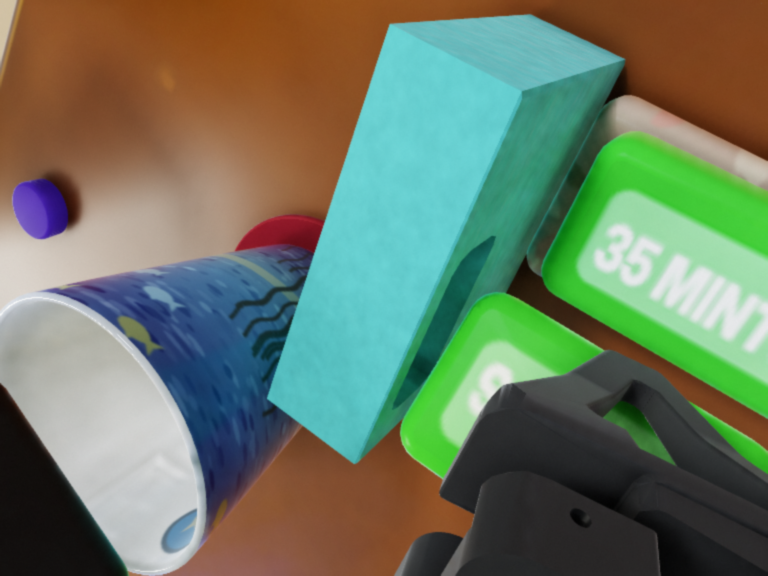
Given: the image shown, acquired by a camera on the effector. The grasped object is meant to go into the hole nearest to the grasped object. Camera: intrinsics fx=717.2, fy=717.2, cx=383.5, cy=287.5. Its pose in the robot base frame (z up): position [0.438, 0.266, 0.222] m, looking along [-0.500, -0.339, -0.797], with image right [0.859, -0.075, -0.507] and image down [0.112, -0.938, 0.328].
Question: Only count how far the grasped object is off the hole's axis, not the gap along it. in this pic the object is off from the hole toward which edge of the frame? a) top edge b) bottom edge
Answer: b
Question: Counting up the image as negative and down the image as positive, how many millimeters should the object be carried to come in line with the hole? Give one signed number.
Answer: -8 mm
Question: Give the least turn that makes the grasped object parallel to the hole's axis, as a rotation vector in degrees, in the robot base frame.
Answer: [0, 0, -1]
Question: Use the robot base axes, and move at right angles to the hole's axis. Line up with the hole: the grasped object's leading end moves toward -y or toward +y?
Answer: +y
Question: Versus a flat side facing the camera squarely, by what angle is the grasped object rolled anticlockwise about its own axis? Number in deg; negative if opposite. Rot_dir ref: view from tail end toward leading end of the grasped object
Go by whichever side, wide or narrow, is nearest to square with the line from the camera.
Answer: +8
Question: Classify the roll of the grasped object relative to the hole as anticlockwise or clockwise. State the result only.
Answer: Clockwise
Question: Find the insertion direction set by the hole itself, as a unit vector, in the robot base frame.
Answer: [-0.89, 0.45, 0.00]
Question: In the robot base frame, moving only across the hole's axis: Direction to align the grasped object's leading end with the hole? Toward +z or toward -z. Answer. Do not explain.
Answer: -z
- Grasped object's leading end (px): (442, 361)
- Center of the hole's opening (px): (442, 325)
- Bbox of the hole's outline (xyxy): [386, 229, 501, 417]
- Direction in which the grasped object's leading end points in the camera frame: [-0.80, -0.51, 0.30]
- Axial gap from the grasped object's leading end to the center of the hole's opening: 5 mm
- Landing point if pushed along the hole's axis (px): (426, 350)
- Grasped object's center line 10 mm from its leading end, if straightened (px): (473, 382)
